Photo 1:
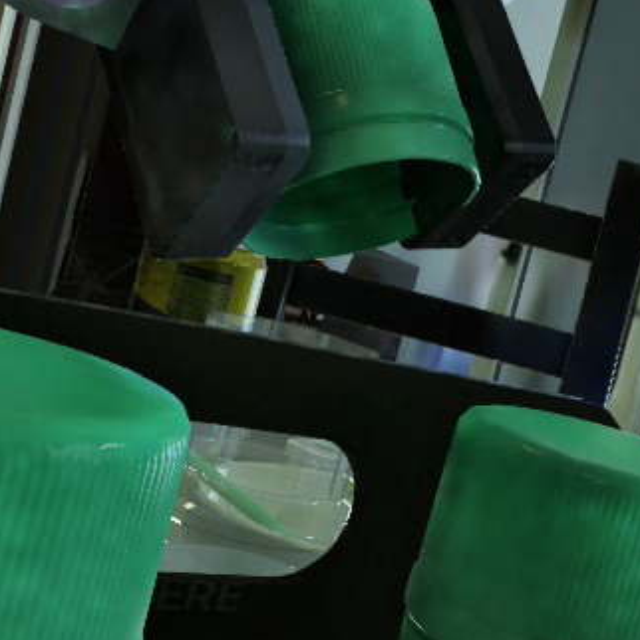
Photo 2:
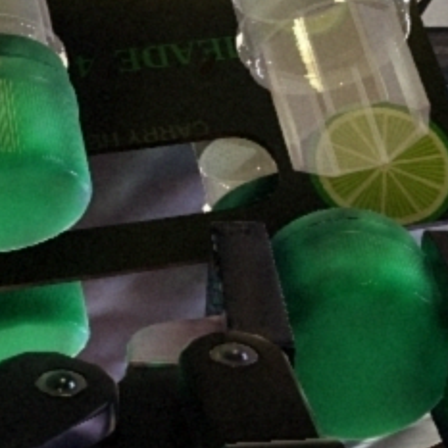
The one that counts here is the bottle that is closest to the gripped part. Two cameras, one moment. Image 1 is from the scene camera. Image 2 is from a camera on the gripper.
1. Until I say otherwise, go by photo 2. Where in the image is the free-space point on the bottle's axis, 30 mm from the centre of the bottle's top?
(424, 333)
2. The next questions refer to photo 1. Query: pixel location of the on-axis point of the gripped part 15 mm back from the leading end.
(326, 80)
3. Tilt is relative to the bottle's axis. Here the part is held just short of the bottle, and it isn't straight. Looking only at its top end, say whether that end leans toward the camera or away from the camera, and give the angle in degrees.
Away from the camera, 24°
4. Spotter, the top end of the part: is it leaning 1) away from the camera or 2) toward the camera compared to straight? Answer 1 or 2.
1
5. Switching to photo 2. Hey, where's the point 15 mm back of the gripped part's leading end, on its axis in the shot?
(353, 343)
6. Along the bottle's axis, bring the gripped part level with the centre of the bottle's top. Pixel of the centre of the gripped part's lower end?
(310, 191)
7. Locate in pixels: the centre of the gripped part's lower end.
(337, 283)
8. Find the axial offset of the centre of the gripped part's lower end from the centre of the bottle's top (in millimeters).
15
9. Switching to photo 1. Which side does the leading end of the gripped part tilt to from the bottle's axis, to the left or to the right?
right
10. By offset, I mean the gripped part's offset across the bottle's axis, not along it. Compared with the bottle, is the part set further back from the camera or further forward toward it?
Further forward
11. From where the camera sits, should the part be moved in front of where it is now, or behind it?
behind
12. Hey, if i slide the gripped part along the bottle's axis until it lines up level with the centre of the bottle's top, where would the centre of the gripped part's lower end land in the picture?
(321, 359)
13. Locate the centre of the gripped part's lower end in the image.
(360, 212)
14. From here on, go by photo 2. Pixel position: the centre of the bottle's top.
(359, 138)
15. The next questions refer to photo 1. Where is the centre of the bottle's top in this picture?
(295, 335)
